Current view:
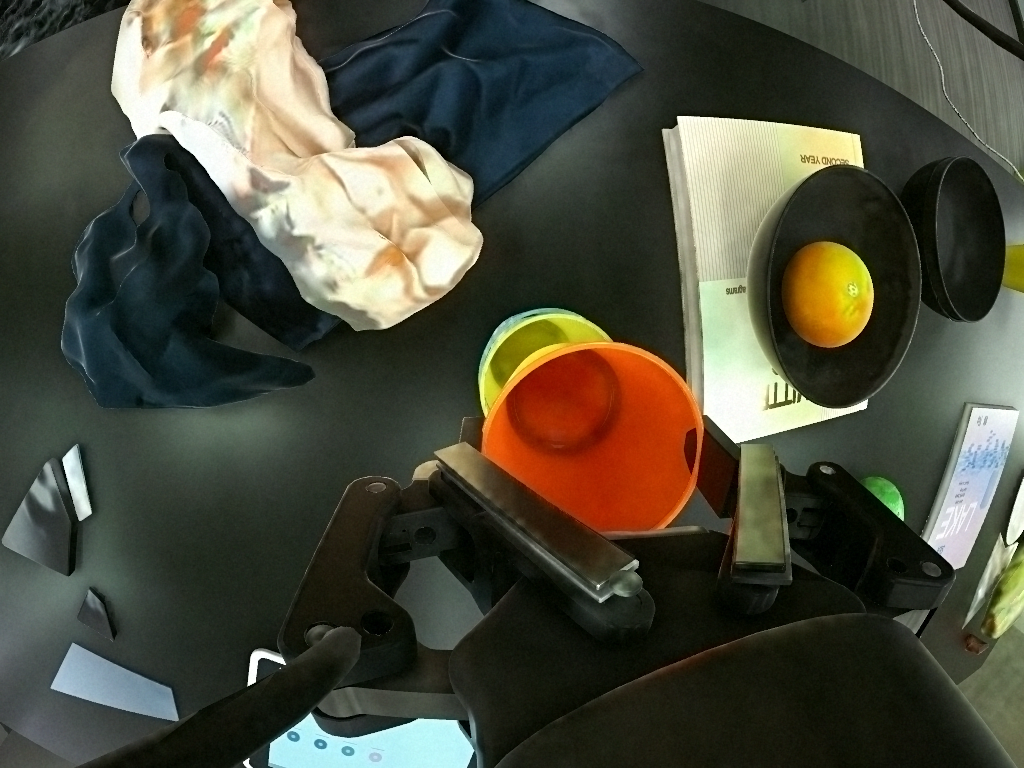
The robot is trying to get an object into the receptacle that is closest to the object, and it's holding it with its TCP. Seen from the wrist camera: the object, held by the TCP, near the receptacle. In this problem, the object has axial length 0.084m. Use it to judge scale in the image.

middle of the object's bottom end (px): (563, 399)
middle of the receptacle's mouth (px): (555, 389)
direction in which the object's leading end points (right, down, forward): [-0.03, -0.20, 0.98]
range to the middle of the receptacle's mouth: 24.3 cm
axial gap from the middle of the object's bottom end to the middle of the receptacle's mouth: 9.4 mm
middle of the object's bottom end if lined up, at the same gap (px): (559, 393)
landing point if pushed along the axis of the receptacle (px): (559, 394)
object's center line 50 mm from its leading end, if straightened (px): (590, 433)
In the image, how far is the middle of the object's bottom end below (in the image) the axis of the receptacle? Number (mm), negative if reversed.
2.9
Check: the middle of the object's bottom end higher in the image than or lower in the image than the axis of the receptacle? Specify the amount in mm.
lower, 2.9 mm
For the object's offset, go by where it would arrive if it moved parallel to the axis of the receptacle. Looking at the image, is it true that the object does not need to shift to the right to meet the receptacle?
Yes
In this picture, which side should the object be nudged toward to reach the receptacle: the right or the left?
It should be nudged toward the left.
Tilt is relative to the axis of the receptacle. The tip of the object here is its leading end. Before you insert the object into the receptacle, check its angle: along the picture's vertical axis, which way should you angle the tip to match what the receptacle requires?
Up
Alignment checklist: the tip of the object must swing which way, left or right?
left
